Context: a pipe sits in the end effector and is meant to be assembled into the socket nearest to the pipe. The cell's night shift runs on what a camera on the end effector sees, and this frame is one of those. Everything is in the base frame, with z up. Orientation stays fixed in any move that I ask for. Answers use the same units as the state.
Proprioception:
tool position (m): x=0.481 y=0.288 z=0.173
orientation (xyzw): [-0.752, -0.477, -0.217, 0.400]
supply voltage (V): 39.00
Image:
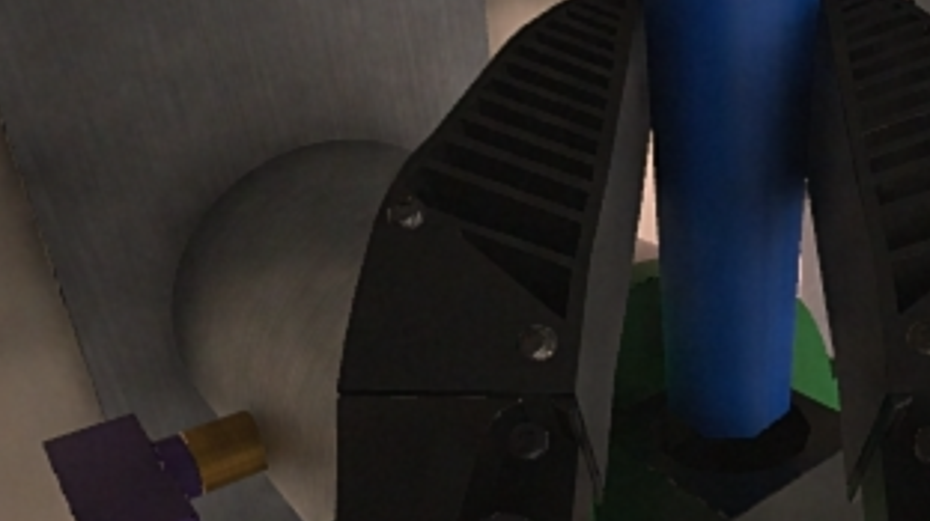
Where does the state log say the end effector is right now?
x=0.481 y=0.288 z=0.173
